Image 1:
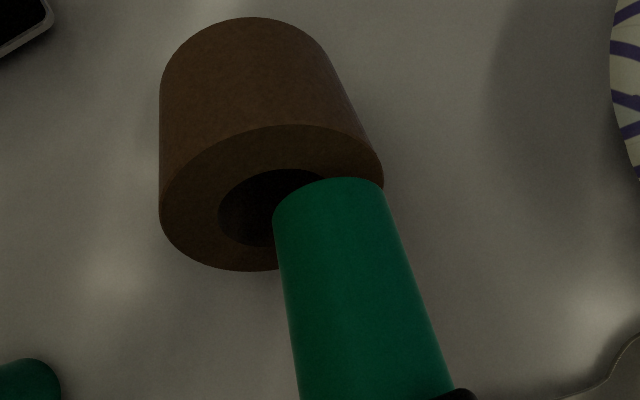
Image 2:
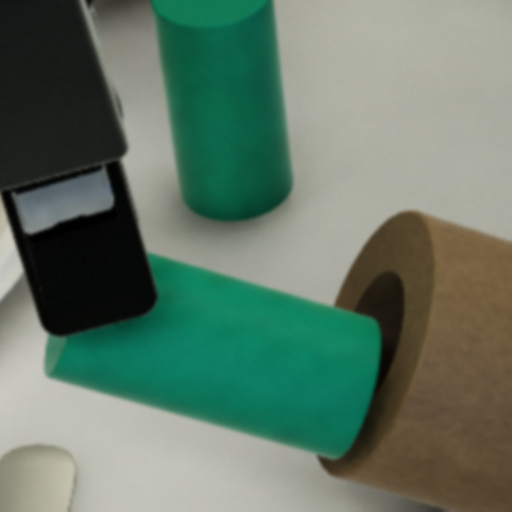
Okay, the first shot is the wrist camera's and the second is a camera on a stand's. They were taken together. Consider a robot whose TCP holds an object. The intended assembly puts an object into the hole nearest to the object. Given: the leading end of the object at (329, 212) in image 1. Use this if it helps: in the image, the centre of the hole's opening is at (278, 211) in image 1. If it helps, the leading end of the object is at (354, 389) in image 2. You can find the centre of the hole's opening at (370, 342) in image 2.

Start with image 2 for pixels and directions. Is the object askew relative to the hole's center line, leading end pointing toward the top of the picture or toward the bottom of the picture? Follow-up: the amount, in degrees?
1° up
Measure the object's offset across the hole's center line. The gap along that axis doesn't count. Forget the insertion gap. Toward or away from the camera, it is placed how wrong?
Too much toward the camera
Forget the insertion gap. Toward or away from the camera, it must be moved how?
Away from the camera
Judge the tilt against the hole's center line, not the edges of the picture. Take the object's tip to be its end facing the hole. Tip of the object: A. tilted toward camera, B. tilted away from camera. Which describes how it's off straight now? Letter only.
A
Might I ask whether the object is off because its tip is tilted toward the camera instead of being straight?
Yes
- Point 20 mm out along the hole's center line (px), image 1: (295, 283)
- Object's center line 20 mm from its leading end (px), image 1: (348, 288)
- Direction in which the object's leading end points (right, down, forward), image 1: [-0.20, -0.80, 0.56]
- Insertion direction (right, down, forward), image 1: [-0.24, -0.74, 0.62]
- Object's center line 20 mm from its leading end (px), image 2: (256, 360)
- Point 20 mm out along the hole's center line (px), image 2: (276, 313)
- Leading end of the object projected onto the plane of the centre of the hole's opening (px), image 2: (368, 393)
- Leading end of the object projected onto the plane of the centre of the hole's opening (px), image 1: (326, 203)
